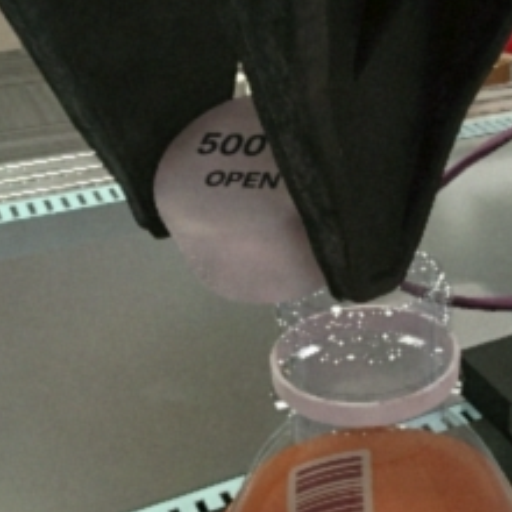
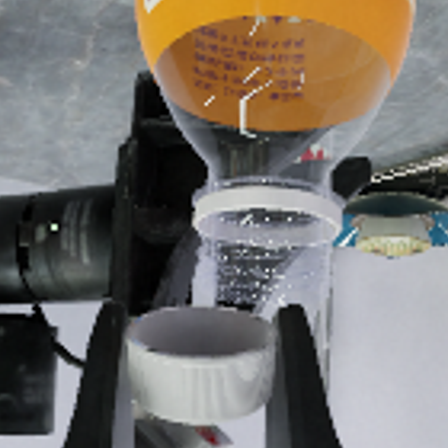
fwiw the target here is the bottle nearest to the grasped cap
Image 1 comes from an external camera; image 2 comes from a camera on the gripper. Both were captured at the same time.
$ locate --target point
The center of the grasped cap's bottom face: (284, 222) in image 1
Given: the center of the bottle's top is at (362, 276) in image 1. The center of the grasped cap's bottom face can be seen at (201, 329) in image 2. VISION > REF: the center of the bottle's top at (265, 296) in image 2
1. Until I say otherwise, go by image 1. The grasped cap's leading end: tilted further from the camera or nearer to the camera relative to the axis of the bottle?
Further
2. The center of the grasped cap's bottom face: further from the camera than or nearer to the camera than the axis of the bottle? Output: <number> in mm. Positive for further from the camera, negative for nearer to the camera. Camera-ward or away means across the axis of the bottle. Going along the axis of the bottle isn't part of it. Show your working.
Image 1: leading end at (284, 222), bottle at (362, 276)
Image 2: leading end at (201, 329), bottle at (265, 296)
Let g be the gap along the axis, d the offset away from image 1's camera, and s the offset to the right in image 1
s ≈ -11.0 mm
In image 1 it looks 8.7 mm out along the axis: 0.88 g + 0.47 d + 0.02 s = 8.7
In image 2 it looks 7.1 mm out along the axis: 0.99 g - 0.14 d - 0.09 s = 7.1
Solving: g = 7.0 mm, d = 5.9 mm
Answer: +5.9
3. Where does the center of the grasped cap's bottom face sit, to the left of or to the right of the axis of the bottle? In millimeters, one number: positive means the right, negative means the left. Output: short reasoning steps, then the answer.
Leading end at (284, 222), bottle at (362, 276)
Gap along the axis ≈ 7.0 mm
Pushed straight on, it lands at (287, 264)
Its miss has a component of 73.3 px to the left
Scale that way ≈ 6.64 px/mm
Offset = 73.3 / 6.64 = 11.0 mm
Answer: -11.0
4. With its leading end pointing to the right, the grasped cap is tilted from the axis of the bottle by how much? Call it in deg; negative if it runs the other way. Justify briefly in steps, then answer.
Leading end at (284, 222)
10 mm back along its center line: (261, 177)
If it were straight, that would be at (278, 160)
The difference has a component of 17.7 px to the left
At about 7.09 px/mm, that's 17.7 / 7.09 = 2.5 mm
Its rear end leans asin(2.5 / 10) = 14° that way, so its leading end points to the right
Answer: +14
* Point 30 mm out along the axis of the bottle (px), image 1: (353, 82)
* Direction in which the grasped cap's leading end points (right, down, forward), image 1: [0.15, 0.58, 0.80]
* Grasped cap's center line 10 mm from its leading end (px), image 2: (201, 374)
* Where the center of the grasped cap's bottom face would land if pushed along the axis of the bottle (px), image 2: (203, 294)
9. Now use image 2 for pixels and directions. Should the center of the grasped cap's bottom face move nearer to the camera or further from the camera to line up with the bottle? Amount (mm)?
1.6 mm nearer
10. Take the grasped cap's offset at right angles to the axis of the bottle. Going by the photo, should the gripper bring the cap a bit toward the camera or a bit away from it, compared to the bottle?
A bit toward the camera, 1.6 mm.
